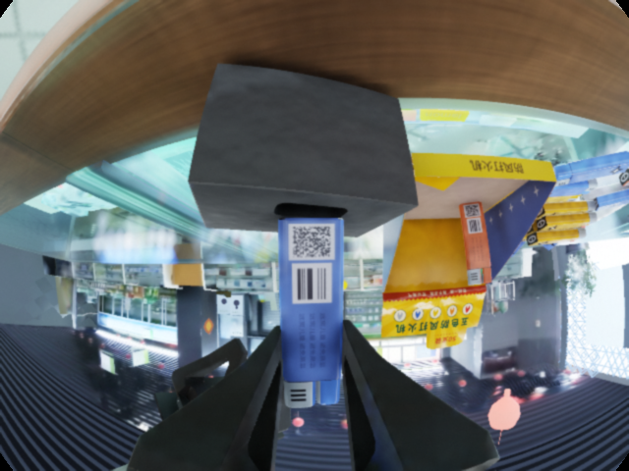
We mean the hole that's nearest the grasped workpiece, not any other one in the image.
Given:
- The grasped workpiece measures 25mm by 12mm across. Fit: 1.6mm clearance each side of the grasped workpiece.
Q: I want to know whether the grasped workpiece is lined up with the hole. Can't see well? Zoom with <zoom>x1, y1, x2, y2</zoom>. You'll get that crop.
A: <zoom>100, 101, 470, 471</zoom>
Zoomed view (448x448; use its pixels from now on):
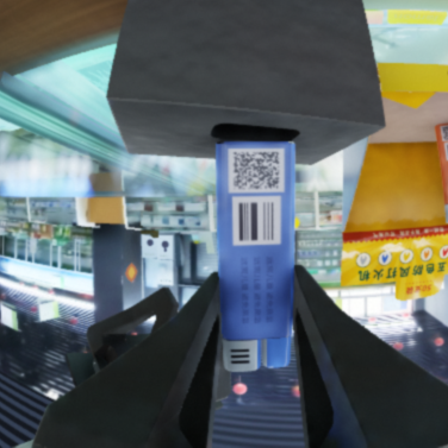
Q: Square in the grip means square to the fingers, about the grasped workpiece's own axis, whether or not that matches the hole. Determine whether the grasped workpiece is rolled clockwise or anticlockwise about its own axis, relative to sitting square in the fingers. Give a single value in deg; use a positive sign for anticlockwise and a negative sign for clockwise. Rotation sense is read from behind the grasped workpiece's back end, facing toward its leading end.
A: -6
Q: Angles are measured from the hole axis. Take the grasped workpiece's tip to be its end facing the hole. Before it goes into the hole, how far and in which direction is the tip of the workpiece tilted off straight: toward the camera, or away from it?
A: 15° toward the camera
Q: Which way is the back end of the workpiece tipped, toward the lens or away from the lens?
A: Away from the lens
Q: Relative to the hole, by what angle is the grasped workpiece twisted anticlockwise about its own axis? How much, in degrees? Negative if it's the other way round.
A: 11
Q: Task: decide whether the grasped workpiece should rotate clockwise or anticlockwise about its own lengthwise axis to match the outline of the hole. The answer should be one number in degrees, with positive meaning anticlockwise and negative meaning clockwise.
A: -11
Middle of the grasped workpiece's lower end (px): (254, 142)
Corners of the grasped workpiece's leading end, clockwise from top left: (214, 141), (297, 141), (289, 142), (216, 143)
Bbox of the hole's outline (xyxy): [208, 122, 304, 143]
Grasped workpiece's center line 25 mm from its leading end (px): (255, 219)
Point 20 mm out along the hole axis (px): (255, 195)
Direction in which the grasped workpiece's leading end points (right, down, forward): [-0.01, -1.00, -0.02]
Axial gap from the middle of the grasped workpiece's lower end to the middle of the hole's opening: 2.8 mm
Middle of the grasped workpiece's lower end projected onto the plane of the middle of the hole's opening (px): (254, 133)
